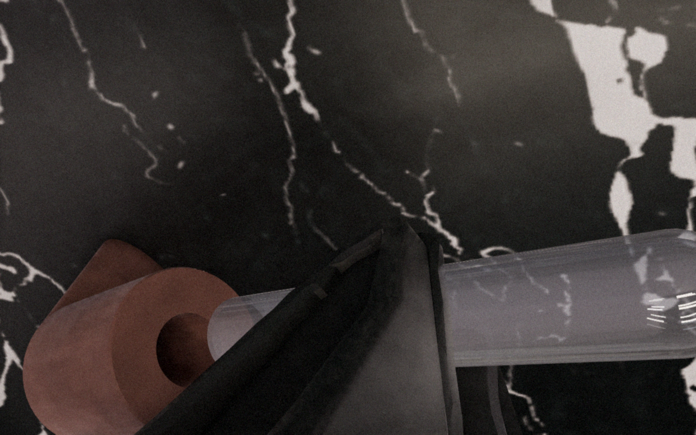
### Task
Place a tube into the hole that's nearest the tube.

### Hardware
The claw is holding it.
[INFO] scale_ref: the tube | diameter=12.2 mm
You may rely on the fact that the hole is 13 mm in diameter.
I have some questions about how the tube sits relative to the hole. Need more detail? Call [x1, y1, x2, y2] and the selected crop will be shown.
[120, 215, 340, 435]
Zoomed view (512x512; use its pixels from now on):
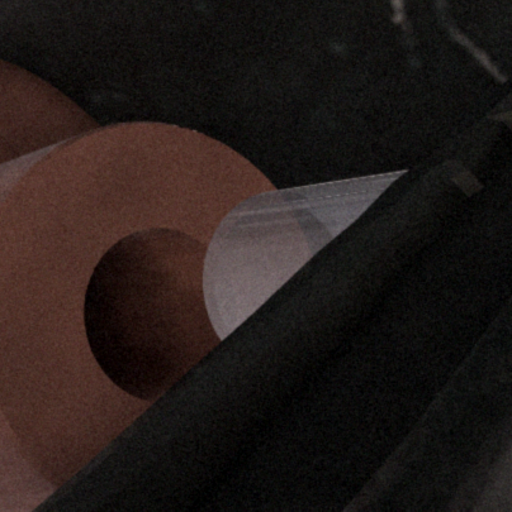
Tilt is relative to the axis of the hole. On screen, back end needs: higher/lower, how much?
Higher, 4°
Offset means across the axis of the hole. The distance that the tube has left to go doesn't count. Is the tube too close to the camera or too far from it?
Too close
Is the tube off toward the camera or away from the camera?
toward the camera
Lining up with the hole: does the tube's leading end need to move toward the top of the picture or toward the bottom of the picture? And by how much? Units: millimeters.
0 mm
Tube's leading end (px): x=281, y=281
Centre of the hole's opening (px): x=162, y=314
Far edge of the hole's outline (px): x=235, y=298
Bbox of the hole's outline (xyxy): [83, 228, 237, 402]
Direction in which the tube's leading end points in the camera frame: [-0.66, 0.16, 0.74]
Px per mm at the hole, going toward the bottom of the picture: 13.4
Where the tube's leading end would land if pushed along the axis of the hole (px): x=139, y=312
